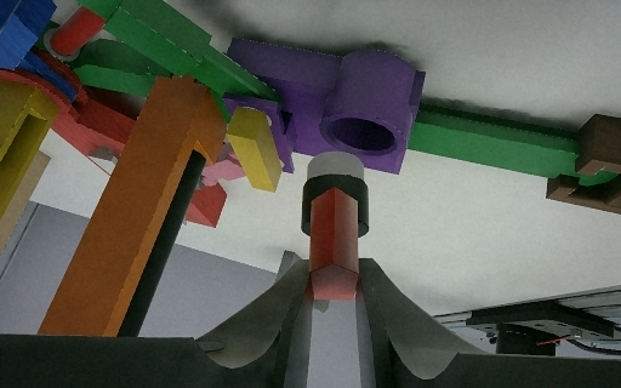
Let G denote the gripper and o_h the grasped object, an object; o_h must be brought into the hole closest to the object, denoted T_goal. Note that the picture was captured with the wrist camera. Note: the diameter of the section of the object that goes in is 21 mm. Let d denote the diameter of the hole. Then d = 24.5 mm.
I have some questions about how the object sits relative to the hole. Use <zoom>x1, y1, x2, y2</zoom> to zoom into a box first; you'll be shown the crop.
<zoom>210, 50, 490, 330</zoom>
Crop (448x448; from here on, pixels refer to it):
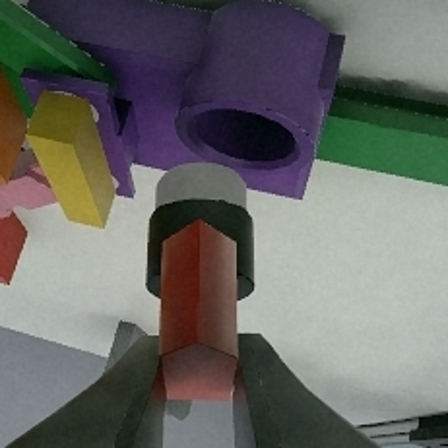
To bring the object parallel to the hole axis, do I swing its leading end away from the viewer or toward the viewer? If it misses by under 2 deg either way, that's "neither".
Toward
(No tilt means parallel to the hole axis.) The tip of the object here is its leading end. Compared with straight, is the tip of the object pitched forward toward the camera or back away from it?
The tip is pitched back away from the camera.
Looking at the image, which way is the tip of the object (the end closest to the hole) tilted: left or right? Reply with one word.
left
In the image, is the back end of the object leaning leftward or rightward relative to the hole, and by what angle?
Rightward, 13°
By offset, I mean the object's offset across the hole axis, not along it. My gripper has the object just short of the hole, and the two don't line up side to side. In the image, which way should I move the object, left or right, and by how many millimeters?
Right, 7 mm
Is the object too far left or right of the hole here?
left
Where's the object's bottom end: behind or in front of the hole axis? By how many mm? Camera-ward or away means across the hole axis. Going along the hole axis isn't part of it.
Behind, 1 mm
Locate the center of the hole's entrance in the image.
(242, 141)
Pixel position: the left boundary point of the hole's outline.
(188, 127)
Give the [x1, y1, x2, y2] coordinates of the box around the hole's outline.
[189, 110, 298, 168]
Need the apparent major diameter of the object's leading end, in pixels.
87 px
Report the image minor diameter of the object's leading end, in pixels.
42 px
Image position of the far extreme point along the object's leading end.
(197, 202)
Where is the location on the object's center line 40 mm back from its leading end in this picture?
(199, 349)
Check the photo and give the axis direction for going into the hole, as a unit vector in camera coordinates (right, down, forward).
[0.27, -0.90, 0.33]
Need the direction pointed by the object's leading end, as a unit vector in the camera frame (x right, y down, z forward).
[0.04, -0.91, 0.42]
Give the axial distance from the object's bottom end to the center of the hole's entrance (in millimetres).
13 mm
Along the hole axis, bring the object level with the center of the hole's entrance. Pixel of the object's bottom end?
(214, 135)
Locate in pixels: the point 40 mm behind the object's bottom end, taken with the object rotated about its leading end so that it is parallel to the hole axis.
(155, 346)
